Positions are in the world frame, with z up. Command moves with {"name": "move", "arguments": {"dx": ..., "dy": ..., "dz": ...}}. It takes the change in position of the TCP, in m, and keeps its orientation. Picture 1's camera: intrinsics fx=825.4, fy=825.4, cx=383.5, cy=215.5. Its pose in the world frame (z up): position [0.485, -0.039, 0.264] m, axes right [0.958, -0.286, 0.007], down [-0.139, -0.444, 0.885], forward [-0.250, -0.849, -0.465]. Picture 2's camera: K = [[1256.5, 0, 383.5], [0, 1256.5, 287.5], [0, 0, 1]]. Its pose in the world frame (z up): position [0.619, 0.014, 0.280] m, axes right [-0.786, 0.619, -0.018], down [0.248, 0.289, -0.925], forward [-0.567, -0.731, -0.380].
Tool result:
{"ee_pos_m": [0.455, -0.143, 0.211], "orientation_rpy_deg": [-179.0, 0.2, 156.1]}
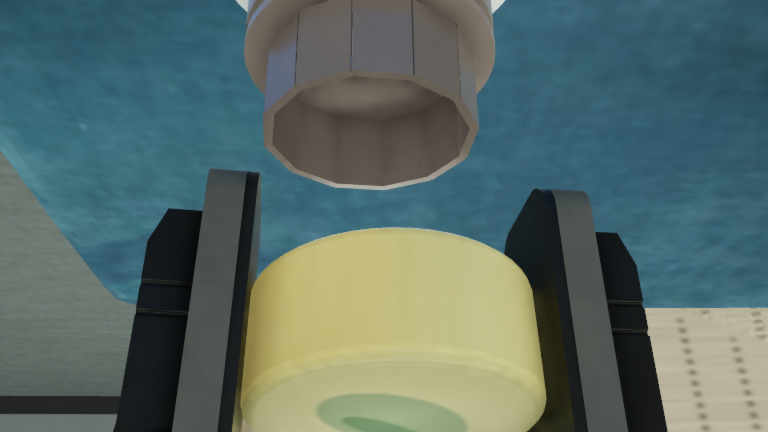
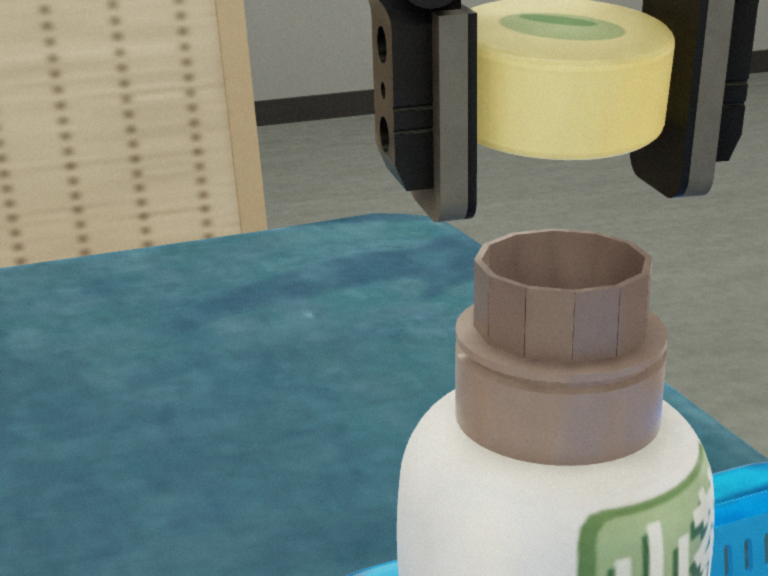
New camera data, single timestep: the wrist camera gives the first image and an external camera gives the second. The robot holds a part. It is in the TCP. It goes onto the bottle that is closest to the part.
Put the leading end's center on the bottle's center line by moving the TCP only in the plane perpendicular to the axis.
{"name": "move", "arguments": {"dx": -0.003, "dy": 0.001, "dz": 0.000}}
